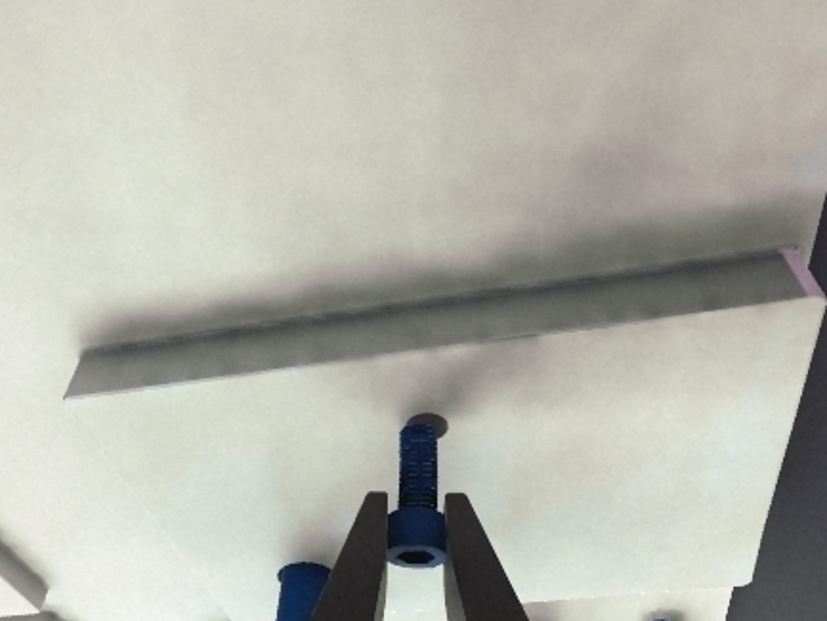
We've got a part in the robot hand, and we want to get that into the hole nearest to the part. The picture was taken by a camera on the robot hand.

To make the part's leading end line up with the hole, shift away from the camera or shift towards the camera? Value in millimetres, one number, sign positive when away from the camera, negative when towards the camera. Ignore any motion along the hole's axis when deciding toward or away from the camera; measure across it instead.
+0.4

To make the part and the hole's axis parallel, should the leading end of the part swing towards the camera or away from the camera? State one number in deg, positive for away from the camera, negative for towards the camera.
+9

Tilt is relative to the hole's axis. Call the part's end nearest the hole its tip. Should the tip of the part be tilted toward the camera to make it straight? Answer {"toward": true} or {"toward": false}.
{"toward": false}

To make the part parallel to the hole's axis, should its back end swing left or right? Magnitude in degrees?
1 degree right

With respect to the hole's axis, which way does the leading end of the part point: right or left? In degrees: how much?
1 degree right

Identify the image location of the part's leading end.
(418,431)

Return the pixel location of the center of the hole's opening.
(427,427)

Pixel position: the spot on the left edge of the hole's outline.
(406,427)

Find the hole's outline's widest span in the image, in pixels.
42

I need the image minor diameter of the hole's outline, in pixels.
27

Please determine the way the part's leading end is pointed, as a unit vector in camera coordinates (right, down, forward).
[0.04, -0.82, 0.57]

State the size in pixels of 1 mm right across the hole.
4.7

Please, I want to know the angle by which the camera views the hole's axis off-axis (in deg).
50

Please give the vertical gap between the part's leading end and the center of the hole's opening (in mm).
1.5

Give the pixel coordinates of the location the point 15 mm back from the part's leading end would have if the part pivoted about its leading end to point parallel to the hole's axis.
(418,489)

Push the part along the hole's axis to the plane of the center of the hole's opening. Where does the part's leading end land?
(418,426)

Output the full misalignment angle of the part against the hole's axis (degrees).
9
